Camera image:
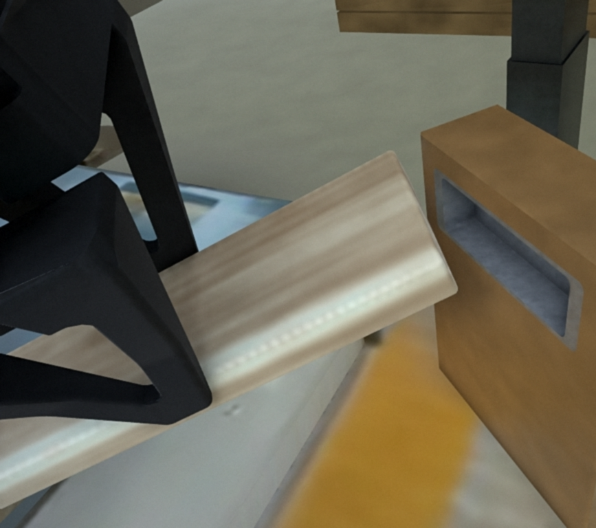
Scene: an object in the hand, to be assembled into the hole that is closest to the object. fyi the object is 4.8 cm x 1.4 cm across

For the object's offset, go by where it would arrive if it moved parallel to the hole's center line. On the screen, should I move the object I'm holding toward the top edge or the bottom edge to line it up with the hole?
bottom
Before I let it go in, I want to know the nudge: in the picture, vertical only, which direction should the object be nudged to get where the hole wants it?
Down
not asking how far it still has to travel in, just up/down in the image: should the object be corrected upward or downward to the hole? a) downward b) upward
a
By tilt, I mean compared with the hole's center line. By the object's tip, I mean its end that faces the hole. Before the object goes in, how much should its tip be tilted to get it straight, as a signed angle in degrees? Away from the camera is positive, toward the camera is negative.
+25°
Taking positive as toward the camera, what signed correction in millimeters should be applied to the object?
+12.2 mm
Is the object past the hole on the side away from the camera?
Yes
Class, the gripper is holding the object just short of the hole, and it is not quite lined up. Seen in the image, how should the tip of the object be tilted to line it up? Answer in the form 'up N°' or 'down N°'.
down 4°
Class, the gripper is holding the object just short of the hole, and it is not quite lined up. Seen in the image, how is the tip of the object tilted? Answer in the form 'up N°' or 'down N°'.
up 4°
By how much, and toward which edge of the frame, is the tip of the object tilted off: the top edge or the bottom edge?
4° toward the top edge
